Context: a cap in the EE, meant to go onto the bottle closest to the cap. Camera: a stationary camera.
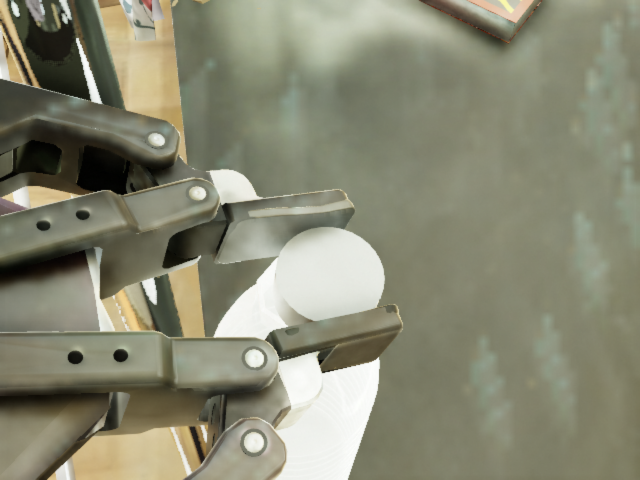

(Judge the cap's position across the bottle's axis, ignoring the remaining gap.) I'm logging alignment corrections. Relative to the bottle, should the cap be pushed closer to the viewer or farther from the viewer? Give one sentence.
It should be pushed farther from the viewer.
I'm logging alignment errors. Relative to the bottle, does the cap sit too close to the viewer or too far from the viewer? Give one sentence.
It sits too close to the viewer.
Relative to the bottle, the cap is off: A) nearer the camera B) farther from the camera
A
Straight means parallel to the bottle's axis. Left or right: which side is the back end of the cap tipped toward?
Right
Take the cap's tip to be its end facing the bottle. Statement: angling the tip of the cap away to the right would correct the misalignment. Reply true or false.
true
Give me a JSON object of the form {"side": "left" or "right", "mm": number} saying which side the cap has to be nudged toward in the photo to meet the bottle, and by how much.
{"side": "left", "mm": 7.5}
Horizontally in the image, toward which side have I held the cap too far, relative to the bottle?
The right.
